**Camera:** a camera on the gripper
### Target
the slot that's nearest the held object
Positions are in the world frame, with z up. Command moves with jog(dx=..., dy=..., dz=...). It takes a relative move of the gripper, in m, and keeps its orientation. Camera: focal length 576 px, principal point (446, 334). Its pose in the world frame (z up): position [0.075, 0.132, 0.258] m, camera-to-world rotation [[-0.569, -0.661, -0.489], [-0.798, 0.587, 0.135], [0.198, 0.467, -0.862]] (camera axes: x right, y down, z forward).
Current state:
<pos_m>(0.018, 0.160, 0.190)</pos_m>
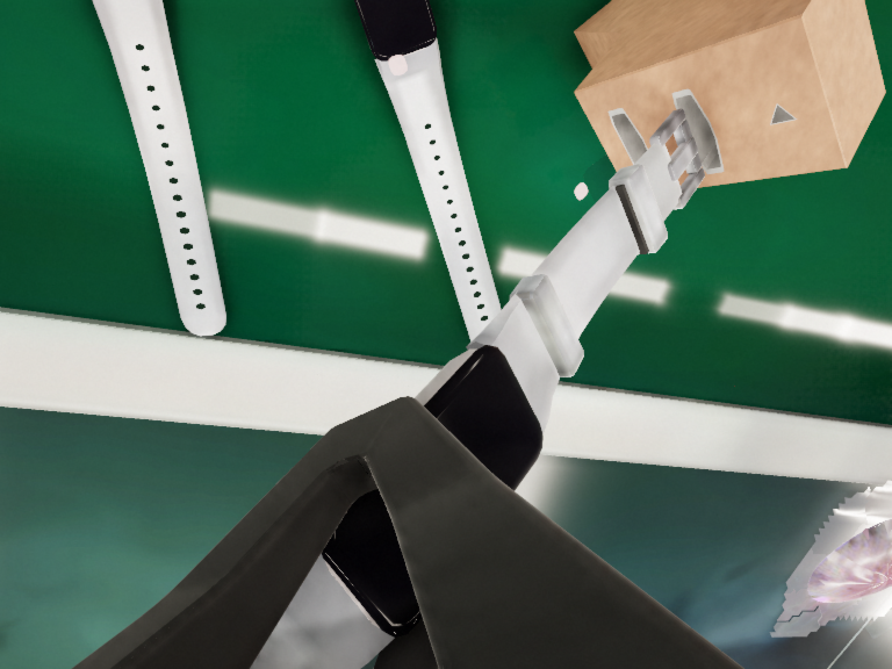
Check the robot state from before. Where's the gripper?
(0.018, 0.160, 0.190)

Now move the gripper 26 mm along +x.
jog(dx=0.026, dy=0.000, dz=0.000)
